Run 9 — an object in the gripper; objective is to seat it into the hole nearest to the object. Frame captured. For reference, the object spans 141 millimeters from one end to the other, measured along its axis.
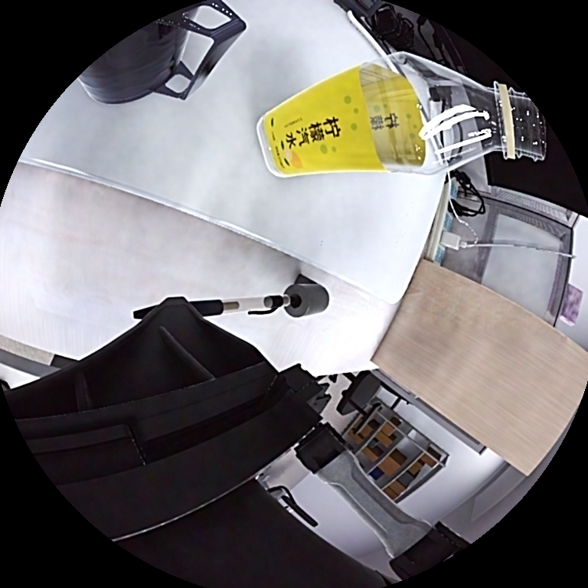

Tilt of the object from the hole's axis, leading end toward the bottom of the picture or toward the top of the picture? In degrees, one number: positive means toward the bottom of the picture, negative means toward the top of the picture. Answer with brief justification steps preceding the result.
Leading end at [292, 299]
50 mm back along its center line: [253, 303]
If it were straight, that would be at [254, 303]
The difference has a component of 0.2 px toward the bottom of the picture
At about 1.28 px/mm, that's 0.2 / 1.28 = 0.2 mm
Its back end leans asin(0.2 / 50) = 0° that way
Answer: 0
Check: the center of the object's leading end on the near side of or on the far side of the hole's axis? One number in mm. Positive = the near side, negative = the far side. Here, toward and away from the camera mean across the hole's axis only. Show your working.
Leading end at [292, 299], hole at [295, 301]
Gap along the axis ≈ 7.7 mm
Pushed straight in, it lands at [297, 299]
Its miss has a component of 2.1 px to the near side
Scale that way ≈ 0.82 px/mm
Offset = 2.1 / 0.82 = 2.6 mm
Answer: 2.6
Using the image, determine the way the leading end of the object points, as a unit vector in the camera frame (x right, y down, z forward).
[0.60, -0.04, 0.80]
